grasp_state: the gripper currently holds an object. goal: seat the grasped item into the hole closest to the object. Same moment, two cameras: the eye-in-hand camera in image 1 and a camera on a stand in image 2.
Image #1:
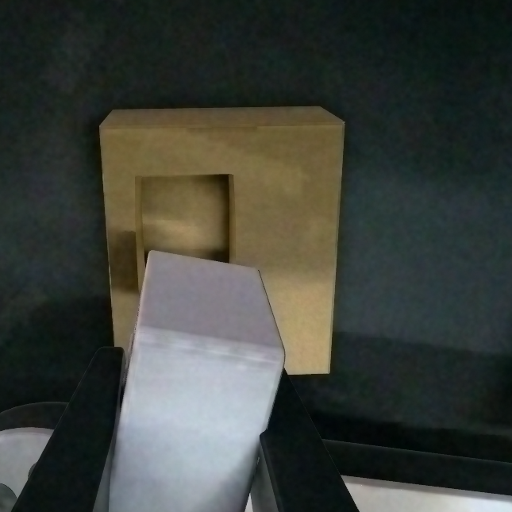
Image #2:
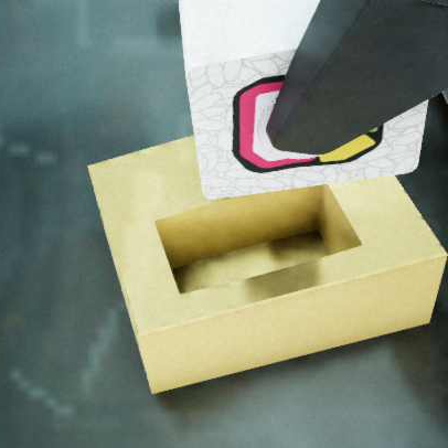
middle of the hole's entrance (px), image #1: (186, 255)
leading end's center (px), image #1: (185, 343)

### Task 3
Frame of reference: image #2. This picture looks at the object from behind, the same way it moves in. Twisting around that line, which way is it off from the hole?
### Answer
Clockwise.
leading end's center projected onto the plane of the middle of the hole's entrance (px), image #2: (296, 222)
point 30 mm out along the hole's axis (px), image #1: (186, 324)
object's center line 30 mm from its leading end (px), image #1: (186, 454)
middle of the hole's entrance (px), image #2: (252, 232)

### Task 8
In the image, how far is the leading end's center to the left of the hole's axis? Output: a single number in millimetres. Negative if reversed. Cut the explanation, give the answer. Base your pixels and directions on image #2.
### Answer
-8.7

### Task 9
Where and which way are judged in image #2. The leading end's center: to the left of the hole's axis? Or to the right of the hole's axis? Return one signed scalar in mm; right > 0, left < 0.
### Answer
8.7
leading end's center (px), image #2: (298, 148)
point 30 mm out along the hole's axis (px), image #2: (248, 125)
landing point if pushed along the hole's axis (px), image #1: (185, 293)
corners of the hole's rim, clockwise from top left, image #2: (153, 219), (321, 172), (364, 246), (180, 296)

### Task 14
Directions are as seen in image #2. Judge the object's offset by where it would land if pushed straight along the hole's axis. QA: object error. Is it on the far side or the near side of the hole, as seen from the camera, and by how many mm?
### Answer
Far side, 2.6 mm

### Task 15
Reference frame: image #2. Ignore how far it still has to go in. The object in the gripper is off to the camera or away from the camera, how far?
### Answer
Away from the camera, 2.6 mm.

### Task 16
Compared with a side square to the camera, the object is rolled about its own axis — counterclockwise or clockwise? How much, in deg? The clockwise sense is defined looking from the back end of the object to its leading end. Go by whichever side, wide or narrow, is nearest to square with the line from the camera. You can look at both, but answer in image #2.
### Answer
counterclockwise, 8 degrees

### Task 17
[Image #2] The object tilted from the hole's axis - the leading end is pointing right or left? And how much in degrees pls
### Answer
right, 1 degree
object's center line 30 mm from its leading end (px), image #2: (298, 10)
